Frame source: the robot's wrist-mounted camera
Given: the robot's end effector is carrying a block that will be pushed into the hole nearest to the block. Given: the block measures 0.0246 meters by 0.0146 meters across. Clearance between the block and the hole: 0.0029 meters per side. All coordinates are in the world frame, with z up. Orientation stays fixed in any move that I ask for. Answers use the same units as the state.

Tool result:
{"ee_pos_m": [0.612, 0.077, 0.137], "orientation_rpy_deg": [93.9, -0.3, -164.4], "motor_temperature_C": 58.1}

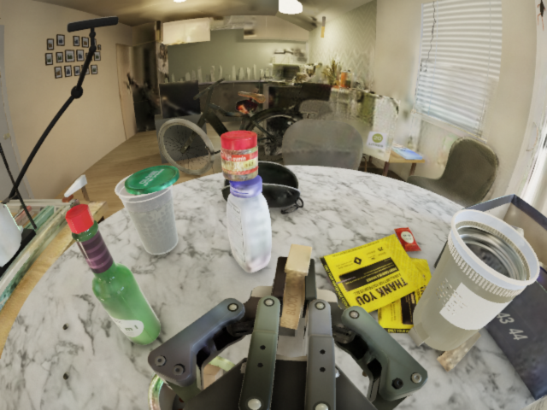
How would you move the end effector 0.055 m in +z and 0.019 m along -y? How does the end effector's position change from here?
[0.000, -0.019, 0.055]
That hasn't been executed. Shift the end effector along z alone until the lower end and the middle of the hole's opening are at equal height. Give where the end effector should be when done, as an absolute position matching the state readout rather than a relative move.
[0.612, 0.077, 0.120]
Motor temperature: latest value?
58.1 C
